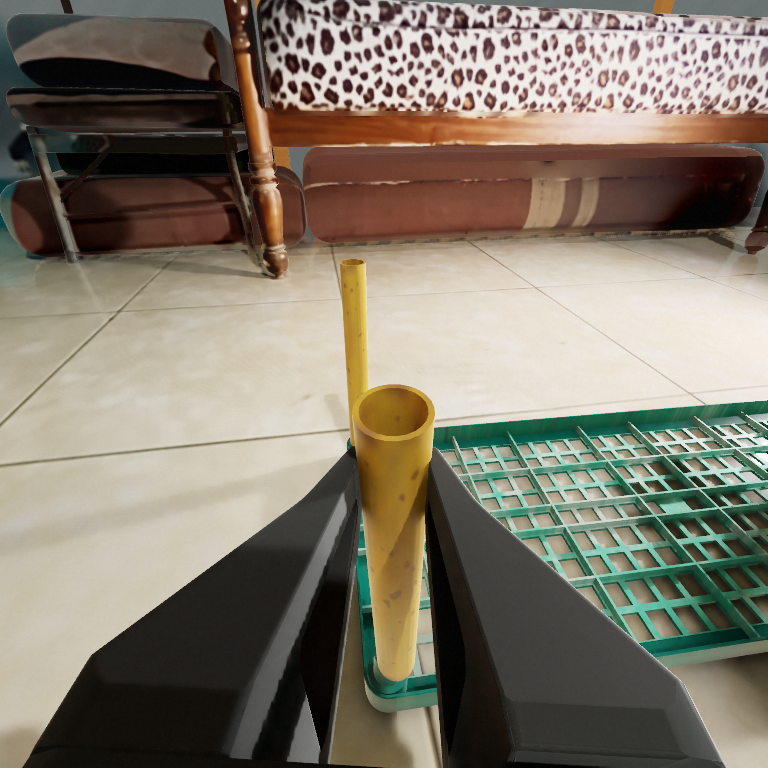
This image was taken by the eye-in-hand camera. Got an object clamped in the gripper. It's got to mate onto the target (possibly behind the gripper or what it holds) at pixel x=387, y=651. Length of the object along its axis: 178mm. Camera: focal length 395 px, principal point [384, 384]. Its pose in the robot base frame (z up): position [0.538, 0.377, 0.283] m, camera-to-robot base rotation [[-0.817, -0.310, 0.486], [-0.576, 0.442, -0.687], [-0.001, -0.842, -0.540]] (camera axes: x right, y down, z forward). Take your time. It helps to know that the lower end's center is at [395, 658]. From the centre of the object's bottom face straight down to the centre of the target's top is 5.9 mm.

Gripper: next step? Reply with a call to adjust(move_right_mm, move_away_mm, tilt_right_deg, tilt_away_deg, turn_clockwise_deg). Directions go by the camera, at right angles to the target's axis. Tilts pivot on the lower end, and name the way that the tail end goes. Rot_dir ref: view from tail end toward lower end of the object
adjust(-4.4, 5.8, 1, 7, 0)

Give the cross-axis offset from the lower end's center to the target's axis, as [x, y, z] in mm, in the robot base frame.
[6.8, -2.5, 0.0]

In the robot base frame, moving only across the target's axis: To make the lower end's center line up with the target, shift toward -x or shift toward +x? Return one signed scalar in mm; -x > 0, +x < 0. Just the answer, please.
-7

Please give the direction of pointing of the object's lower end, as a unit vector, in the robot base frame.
[0.05, -0.11, -0.99]

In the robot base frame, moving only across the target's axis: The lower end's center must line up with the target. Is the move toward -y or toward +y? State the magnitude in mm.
2 mm -y
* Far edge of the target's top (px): [388, 635]
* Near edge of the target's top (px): [387, 668]
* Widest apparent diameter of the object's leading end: 44 px
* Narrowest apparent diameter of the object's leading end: 37 px
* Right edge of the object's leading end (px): [414, 659]
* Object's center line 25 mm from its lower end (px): [395, 641]
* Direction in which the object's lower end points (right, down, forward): [0.02, 0.77, 0.64]
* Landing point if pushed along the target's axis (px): [395, 663]
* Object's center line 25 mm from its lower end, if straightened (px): [396, 634]
